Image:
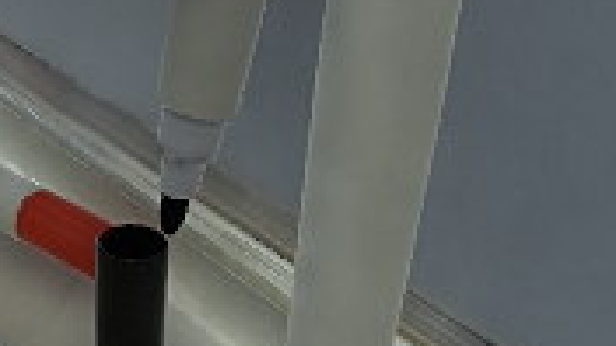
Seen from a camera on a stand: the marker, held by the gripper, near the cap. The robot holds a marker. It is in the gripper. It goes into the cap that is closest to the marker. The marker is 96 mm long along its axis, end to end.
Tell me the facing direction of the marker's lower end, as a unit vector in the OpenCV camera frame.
[-0.20, 0.84, 0.51]
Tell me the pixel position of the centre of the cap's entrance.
(131, 241)
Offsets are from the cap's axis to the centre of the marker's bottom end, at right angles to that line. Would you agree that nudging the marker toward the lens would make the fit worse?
Yes
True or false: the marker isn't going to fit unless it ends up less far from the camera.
False
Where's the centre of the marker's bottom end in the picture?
(168, 234)
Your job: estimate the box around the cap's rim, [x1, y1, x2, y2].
[100, 226, 163, 258]
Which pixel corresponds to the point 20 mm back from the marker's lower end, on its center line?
(196, 103)
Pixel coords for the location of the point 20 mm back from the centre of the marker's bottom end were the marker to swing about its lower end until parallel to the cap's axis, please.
(170, 100)
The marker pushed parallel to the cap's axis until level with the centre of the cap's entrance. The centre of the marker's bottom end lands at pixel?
(167, 254)
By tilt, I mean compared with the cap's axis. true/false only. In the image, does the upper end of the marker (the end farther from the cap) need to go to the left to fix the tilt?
true
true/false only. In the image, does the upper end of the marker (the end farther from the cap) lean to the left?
false
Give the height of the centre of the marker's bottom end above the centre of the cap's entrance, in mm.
3.3
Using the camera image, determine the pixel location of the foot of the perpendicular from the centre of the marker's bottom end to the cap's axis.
(131, 222)
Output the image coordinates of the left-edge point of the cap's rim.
(100, 241)
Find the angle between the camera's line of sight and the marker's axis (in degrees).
59
